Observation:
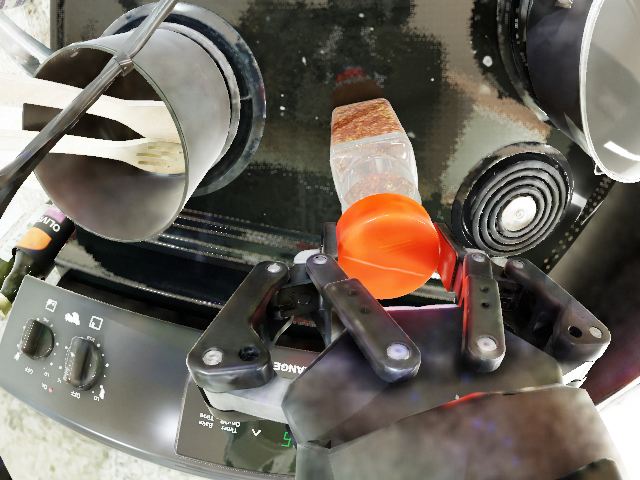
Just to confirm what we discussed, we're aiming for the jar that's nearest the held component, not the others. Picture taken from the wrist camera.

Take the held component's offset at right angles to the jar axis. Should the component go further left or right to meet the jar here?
right

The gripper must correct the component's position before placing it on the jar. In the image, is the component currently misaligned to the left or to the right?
To the left

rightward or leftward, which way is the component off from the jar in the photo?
leftward

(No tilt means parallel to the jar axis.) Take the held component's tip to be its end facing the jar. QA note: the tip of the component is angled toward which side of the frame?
Left

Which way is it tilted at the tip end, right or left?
left

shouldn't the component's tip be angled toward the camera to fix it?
yes
